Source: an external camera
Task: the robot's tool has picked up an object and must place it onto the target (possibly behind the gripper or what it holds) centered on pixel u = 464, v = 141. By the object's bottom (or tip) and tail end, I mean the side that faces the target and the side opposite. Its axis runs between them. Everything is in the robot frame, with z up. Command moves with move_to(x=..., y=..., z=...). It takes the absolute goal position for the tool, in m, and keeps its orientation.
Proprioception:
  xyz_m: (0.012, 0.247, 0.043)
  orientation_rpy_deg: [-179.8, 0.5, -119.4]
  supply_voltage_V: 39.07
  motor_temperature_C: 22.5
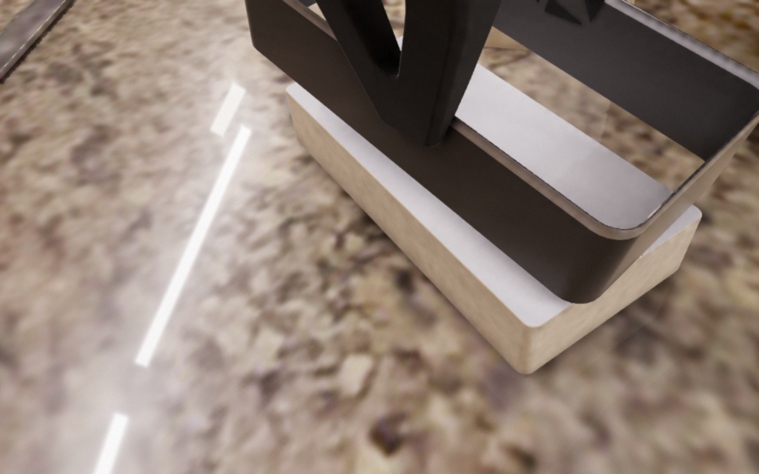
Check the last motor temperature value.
22.5 C
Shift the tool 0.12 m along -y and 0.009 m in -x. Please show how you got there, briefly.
Now at (0.012, 0.247, 0.043)
Move by (-0.009, -0.120, 0.000)
x: 0.012 - 0.009 = 0.003
y: 0.247 - 0.120 = 0.127
z: 0.043 + 0.000 = 0.043
So: move_to(x=0.003, y=0.127, z=0.043)
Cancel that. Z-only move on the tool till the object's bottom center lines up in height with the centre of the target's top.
move_to(x=0.012, y=0.247, z=0.031)
